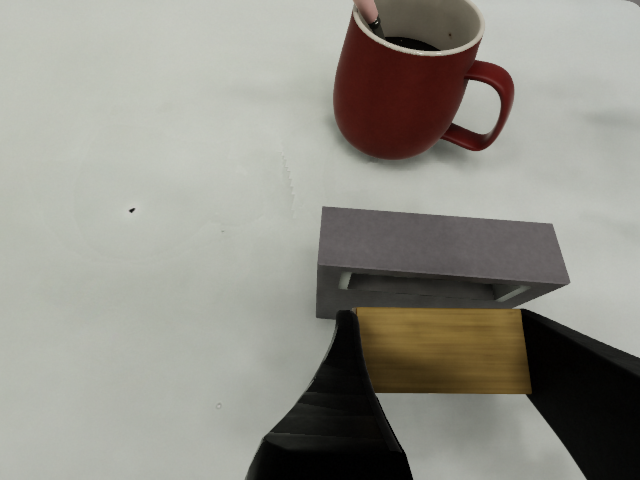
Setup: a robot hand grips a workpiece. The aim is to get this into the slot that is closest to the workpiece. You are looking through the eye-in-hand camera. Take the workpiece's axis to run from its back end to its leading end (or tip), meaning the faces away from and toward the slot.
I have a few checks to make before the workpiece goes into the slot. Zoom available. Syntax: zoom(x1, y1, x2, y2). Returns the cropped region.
zoom(230, 110, 600, 480)
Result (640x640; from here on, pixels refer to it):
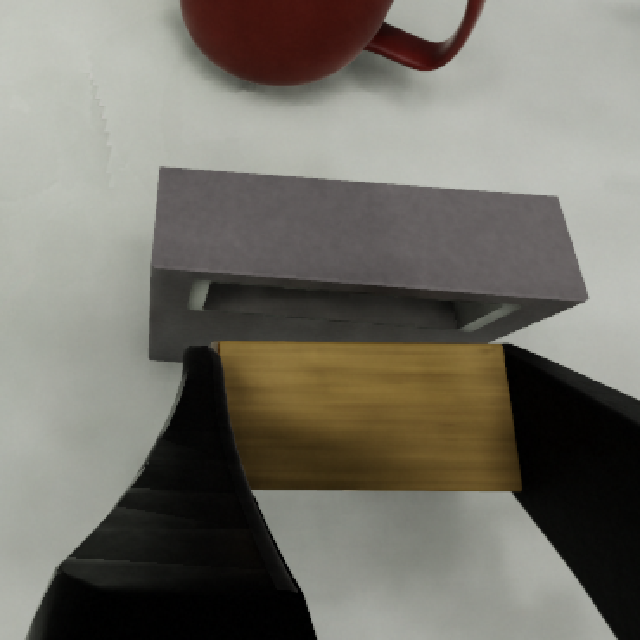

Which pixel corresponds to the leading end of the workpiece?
[348, 342]

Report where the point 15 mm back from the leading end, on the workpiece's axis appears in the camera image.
[353, 416]

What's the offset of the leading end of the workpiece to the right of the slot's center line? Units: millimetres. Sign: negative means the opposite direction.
0.6

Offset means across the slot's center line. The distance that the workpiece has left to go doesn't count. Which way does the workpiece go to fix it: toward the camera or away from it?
Away from the camera, 1.8 mm.

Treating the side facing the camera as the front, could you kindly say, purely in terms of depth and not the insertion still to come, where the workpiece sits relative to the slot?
In front of it

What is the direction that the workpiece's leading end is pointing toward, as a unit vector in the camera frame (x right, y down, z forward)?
[0.01, -0.97, 0.23]

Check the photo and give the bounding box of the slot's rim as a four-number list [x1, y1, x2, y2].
[202, 282, 505, 329]

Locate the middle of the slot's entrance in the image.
[342, 307]

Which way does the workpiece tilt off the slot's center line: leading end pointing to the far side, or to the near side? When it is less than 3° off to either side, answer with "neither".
Near side

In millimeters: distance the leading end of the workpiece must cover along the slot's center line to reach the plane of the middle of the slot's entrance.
8.5 mm

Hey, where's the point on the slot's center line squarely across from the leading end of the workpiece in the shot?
[345, 344]

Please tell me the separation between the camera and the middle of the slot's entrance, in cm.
12.7 cm

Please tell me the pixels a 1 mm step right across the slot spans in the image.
4.7

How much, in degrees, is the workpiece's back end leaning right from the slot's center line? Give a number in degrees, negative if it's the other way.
-1

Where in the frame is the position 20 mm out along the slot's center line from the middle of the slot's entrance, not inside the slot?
[350, 399]
